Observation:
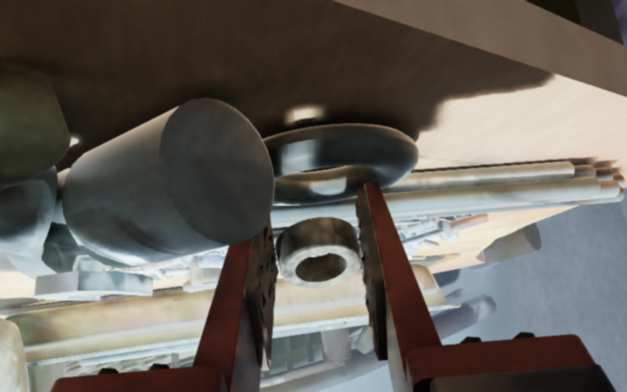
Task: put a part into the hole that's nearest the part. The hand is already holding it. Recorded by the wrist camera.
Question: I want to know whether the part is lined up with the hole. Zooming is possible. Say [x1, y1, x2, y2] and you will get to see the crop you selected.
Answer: [160, 80, 420, 340]
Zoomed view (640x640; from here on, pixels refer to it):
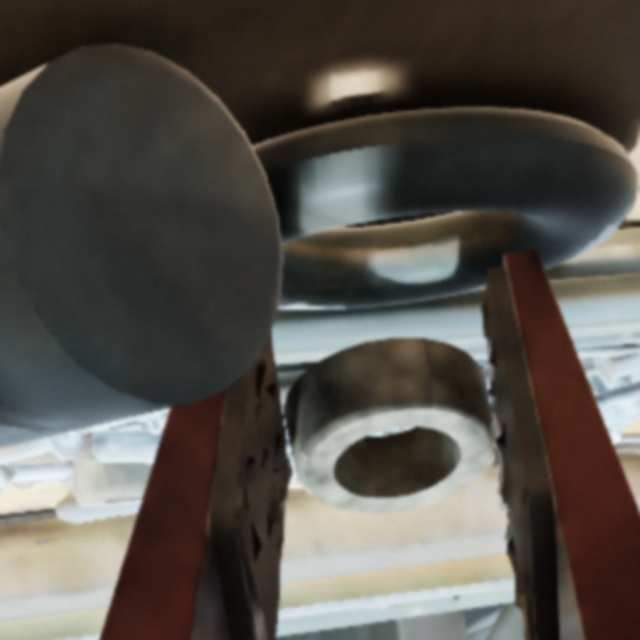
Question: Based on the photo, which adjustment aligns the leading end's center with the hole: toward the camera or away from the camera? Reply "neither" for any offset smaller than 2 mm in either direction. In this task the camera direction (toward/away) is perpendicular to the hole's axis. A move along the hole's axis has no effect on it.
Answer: toward
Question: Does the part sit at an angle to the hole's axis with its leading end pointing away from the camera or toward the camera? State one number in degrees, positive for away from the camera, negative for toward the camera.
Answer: 26
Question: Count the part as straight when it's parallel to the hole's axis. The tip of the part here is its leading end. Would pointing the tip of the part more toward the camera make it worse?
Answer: No
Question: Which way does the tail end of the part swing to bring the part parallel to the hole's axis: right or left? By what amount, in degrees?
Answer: left, 3°
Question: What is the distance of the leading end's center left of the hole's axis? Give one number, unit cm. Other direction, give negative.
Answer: 0.4
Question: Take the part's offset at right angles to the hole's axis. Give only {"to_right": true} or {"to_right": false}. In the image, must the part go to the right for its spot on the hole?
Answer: {"to_right": true}
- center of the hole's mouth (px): (402, 262)
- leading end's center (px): (385, 401)
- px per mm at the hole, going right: 9.3
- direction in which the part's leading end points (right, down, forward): [-0.15, -0.76, 0.63]
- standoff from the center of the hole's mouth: 1.3 cm
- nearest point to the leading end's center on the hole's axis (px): (419, 384)
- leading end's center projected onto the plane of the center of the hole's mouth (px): (370, 285)
